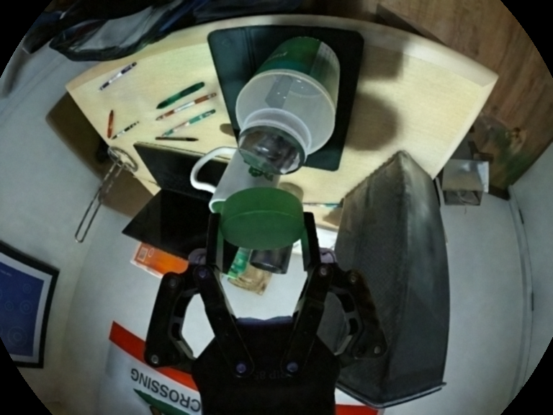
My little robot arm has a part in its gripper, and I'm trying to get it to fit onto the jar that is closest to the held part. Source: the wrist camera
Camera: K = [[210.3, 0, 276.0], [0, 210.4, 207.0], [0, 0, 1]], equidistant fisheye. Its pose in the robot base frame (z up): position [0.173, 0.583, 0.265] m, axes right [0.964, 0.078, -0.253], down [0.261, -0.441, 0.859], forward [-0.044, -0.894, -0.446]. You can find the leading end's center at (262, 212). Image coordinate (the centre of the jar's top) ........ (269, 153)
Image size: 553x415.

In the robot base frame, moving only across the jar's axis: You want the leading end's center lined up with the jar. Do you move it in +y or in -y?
+y
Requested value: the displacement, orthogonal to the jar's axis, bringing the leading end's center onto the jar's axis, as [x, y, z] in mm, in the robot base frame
[-4.4, 31.7, 0.0]
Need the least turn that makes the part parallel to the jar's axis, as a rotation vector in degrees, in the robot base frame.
[8, -17, 0]
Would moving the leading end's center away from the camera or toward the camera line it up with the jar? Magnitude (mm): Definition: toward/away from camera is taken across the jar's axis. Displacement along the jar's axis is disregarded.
toward, 31 mm
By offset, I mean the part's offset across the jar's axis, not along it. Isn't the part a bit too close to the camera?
No
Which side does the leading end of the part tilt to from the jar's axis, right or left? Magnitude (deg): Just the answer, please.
left, 15 degrees
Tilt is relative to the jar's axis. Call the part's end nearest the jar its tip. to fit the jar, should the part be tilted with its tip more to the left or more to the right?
right
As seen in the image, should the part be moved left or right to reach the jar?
Left
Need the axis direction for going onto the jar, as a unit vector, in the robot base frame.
[0.00, 0.00, -1.00]
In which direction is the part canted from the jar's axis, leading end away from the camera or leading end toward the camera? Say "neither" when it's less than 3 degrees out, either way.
away
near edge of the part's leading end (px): (270, 186)
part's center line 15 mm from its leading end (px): (262, 230)
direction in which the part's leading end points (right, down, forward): [-0.04, -0.83, 0.55]
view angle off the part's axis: 58 degrees
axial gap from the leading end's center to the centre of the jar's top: 30 mm
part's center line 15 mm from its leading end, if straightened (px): (256, 230)
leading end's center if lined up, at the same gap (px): (256, 188)
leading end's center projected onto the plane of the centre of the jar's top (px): (273, 180)
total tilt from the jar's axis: 18 degrees
